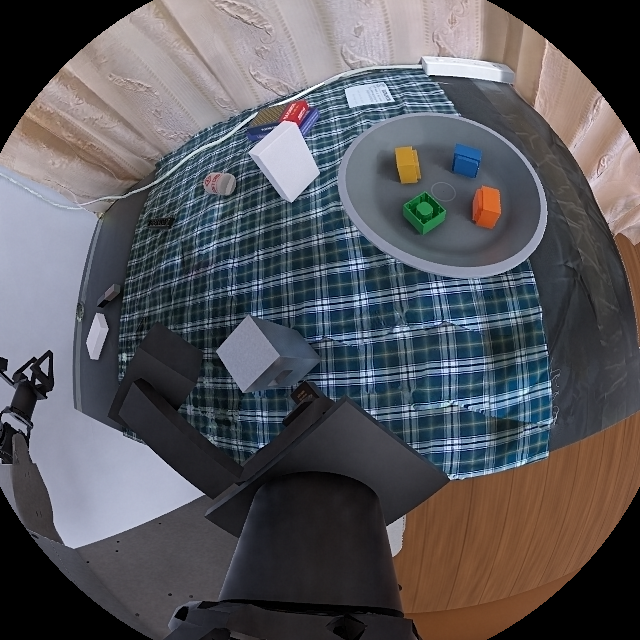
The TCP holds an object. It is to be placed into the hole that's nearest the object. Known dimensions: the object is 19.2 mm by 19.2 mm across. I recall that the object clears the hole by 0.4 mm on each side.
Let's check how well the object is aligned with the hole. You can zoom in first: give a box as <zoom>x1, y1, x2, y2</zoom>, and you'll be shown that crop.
<zoom>260, 320, 360, 420</zoom>
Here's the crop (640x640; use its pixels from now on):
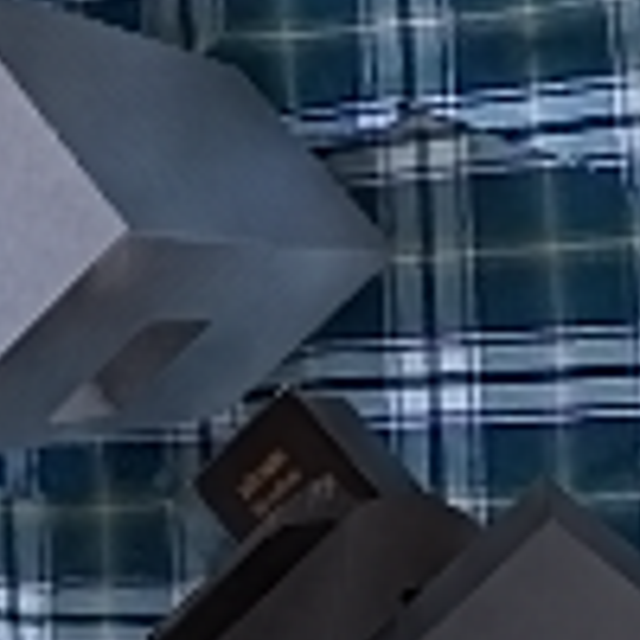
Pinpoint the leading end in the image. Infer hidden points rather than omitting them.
[263, 434]
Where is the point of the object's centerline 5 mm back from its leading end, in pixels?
[286, 463]
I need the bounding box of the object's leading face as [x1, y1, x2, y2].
[180, 381, 343, 482]
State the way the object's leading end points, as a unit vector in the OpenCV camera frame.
[-0.62, -0.63, 0.47]
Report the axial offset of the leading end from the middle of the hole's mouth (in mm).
16.4 mm
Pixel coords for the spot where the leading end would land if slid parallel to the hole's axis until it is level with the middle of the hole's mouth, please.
[187, 339]
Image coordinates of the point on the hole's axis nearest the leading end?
[208, 469]
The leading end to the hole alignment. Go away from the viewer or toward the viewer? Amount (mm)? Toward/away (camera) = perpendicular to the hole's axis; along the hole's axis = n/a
Unclear from this view: probably between 16.0 mm toward and 3.0 mm toward. A closer look or another angle would help.
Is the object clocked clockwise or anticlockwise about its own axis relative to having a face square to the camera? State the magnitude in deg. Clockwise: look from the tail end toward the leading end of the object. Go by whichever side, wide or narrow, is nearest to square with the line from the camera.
Anticlockwise, 20°
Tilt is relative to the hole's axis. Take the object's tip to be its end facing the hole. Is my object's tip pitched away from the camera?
Yes.
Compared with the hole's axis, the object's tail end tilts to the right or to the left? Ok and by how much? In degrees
0°
